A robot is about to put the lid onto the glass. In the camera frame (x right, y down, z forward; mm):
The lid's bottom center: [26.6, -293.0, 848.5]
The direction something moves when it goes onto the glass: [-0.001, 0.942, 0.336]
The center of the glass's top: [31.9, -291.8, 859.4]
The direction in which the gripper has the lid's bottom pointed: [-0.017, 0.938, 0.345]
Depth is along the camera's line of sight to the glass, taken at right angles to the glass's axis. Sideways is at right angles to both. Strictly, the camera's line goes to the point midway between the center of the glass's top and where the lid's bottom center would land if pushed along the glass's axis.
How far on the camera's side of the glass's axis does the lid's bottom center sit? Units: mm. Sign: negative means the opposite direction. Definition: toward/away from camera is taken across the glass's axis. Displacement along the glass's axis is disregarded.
10

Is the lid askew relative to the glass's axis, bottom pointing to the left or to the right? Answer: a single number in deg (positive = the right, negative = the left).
-1

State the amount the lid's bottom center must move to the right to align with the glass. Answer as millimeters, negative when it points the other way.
5

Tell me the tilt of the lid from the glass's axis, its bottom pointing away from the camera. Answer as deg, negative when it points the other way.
1
